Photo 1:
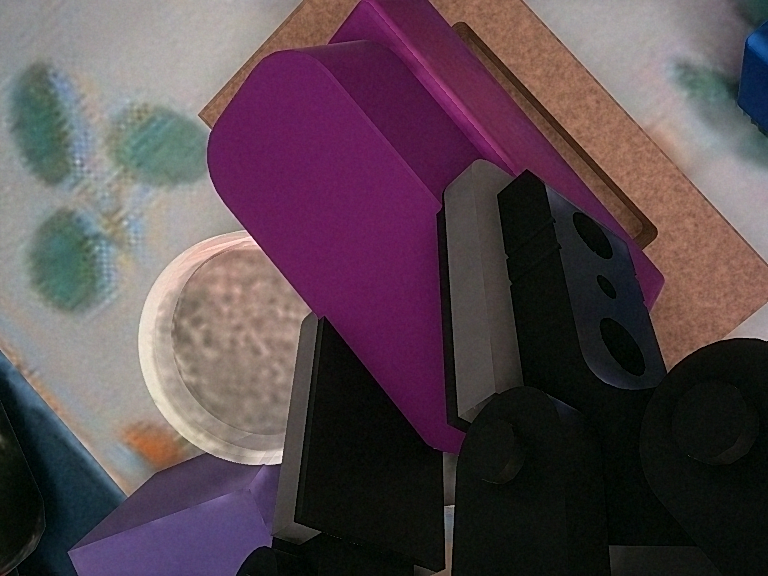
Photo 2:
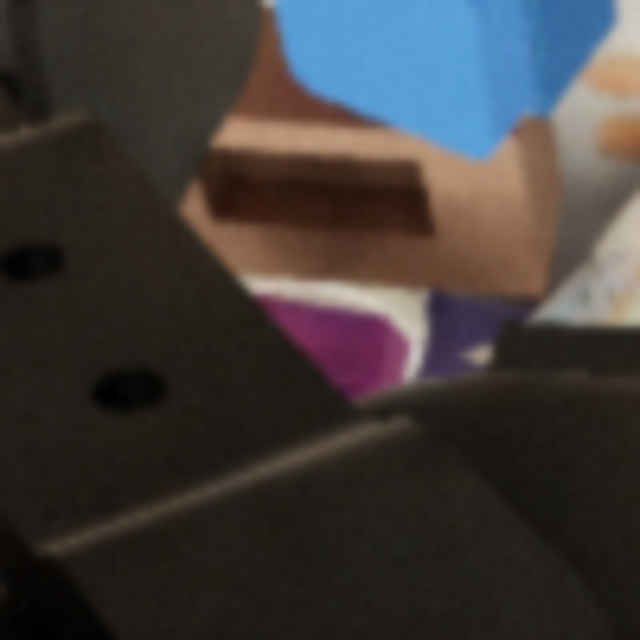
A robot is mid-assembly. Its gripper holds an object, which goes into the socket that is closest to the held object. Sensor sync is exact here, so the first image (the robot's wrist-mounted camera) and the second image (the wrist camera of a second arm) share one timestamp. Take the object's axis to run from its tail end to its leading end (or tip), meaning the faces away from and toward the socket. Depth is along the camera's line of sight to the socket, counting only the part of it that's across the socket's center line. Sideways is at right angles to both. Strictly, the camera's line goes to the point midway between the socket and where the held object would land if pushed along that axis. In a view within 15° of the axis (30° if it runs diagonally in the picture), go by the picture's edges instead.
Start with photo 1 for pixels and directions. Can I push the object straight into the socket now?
No. Tilt the object's tail end 20° right and 12° up in the image, pivoting on its leading end. Move the object 5.3 mm right and 2.6 mm up in the image. Then slide it straight in.
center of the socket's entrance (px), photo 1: [505, 177]
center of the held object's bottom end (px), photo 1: [478, 193]
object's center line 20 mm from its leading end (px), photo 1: [429, 224]
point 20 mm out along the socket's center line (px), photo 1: [507, 178]
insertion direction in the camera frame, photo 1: [0.14, -0.15, 0.98]
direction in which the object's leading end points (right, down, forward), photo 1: [0.48, -0.34, 0.81]
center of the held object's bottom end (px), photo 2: [283, 309]
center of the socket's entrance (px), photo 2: [312, 192]
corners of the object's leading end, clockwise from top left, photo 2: [151, 273], [389, 315], [413, 341], [186, 302]
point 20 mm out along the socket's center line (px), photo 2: [297, 251]
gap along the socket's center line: 34.5 mm
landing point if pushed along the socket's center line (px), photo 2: [309, 204]
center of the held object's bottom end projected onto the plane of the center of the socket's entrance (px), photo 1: [481, 189]
